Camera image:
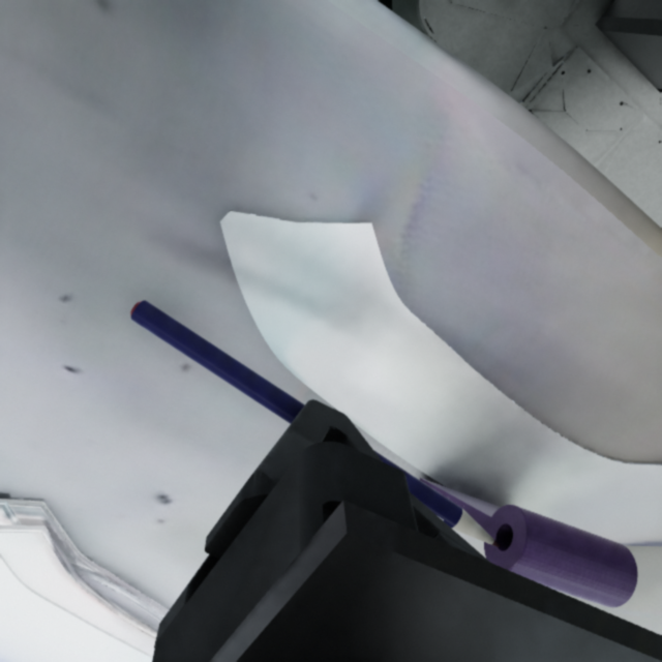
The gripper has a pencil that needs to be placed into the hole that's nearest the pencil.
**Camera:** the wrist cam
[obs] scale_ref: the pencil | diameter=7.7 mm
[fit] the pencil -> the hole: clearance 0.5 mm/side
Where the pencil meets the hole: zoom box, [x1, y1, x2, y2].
[420, 470, 540, 590]
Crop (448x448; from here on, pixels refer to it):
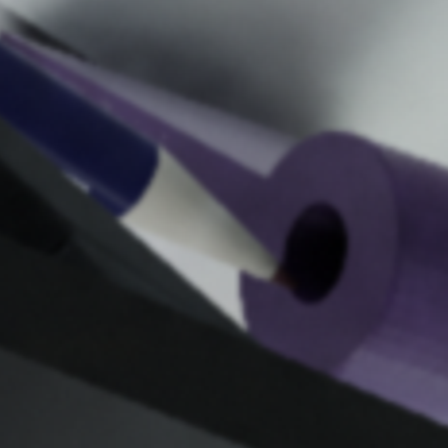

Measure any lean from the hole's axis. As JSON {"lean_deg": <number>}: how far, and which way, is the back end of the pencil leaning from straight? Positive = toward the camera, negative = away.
{"lean_deg": -8.9}

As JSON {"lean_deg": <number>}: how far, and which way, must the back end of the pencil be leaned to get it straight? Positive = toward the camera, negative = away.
{"lean_deg": 8.9}

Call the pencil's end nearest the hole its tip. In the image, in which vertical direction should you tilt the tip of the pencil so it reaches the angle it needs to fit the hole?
Up

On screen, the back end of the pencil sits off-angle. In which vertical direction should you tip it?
Down

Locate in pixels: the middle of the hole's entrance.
(314, 252)

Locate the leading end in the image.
(298, 287)

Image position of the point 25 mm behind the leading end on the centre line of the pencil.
(63, 134)

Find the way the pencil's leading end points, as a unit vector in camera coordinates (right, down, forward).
[0.83, 0.55, 0.05]

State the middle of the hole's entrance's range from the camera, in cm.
21.4 cm

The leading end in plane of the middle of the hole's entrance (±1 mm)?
yes

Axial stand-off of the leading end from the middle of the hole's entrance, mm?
0.5 mm

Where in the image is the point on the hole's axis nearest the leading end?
(310, 251)

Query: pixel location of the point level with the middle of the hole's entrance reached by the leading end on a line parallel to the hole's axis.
(302, 289)

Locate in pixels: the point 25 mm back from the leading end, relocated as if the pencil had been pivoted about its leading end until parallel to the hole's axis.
(57, 206)
